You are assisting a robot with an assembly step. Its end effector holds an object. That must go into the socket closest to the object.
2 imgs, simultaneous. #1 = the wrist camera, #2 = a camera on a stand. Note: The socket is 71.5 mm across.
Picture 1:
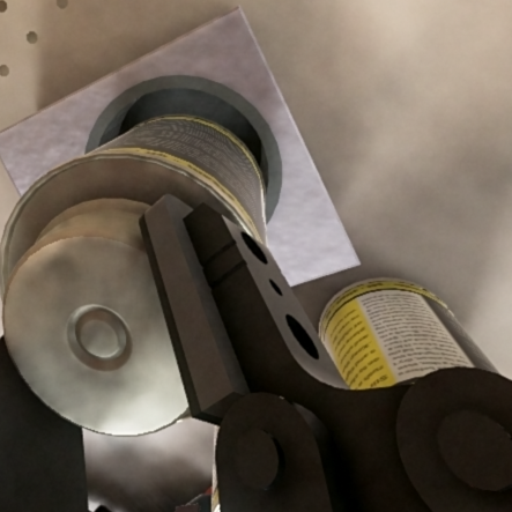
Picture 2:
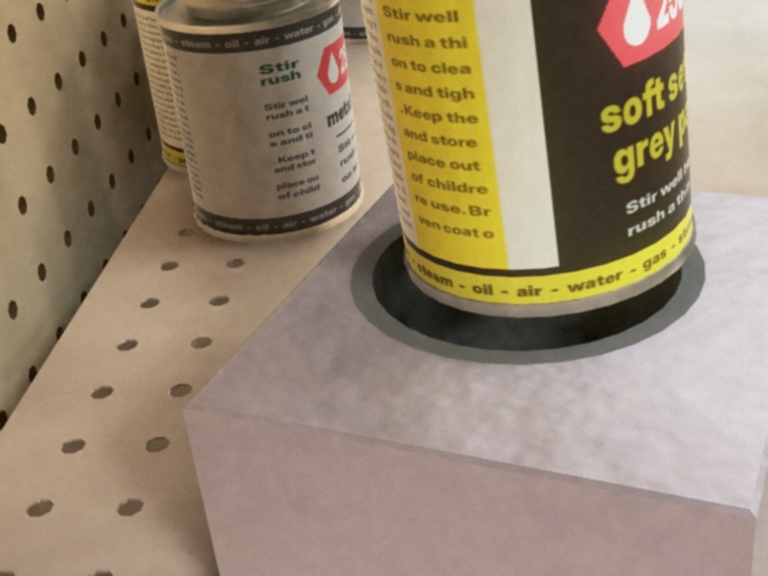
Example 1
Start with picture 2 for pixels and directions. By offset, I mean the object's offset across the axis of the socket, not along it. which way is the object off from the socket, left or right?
right
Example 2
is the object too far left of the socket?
no
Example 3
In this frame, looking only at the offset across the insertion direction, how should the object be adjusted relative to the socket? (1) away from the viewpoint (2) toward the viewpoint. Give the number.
1
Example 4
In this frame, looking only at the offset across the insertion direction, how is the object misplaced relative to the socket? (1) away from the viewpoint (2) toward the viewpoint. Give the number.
2
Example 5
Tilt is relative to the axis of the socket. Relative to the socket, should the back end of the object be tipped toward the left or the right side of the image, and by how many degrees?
Toward the right side, 4.3 degrees
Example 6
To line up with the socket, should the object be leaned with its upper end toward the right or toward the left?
Its upper end should be leaned toward the right.
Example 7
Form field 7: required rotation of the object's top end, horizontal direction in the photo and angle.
Right, 4.3°
